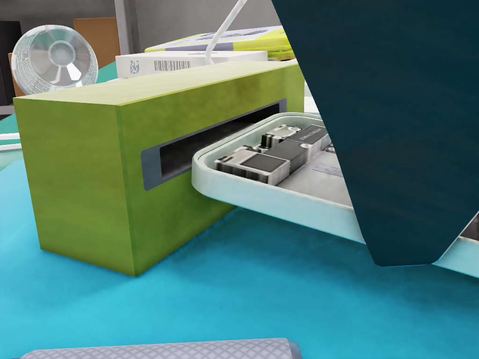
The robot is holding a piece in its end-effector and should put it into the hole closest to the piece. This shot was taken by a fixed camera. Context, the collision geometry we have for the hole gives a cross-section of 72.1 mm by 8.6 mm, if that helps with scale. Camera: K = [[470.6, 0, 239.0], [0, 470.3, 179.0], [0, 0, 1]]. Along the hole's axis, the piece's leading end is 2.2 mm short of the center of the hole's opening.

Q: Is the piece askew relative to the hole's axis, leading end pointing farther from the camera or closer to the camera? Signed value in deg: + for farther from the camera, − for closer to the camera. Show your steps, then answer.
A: If it were straight, the piece would be seen about 61° from end-on
It's seen about 64° from end-on
Its tail end leans 64 - 61 = 3° farther from the camera, so its leading end points closer to the camera
So: -3
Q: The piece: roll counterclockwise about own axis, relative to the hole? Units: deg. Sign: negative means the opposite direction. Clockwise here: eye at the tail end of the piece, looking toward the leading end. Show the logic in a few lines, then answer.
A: Across its leading end, its midline runs from (239, 151) to (240, 129)
Matched to the hole, that would run from (238, 151) to (240, 129)
So it's rolled about 1° counterclockwise
So: +1
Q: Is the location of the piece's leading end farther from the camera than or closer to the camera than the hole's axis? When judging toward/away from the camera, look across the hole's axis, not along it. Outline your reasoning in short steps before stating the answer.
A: Leading end at (239, 140), hole at (231, 134)
Gap along the axis ≈ 2.2 mm
Pushed straight in, it lands at (233, 140)
Its miss has a component of 2.4 px farther from the camera
Scale that way ≈ 1.55 px/mm
Offset = 2.4 / 1.55 = 1.5 mm
So: Farther
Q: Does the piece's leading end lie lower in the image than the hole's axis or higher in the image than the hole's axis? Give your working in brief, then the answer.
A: Leading end at (239, 140), hole at (231, 134)
Gap along the axis ≈ 2.2 mm
Pushed straight in, it lands at (233, 140)
Its miss has a component of 5.7 px down in the image
Scale that way ≈ 3.15 px/mm
Offset = 5.7 / 3.15 = 1.8 mm
So: Lower
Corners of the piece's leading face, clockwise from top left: (187, 154), (278, 111), (276, 131), (187, 179)
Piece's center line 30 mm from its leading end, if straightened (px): (330, 149)
